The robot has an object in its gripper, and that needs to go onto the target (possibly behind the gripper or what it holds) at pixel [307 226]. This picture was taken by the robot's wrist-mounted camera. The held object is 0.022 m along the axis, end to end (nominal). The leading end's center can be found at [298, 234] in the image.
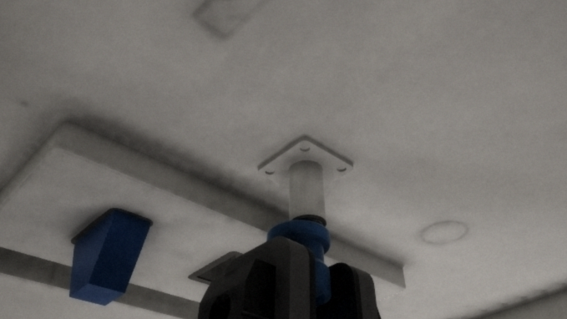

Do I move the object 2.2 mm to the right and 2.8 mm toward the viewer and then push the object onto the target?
Yes. It's already straight, so go ahead.
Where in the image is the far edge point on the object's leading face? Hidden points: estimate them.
[299, 248]
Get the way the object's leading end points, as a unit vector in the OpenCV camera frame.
[-0.04, -0.77, 0.64]
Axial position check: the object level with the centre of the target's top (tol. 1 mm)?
yes
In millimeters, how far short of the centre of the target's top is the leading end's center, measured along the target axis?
0.4 mm
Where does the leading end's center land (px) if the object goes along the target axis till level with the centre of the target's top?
[298, 232]
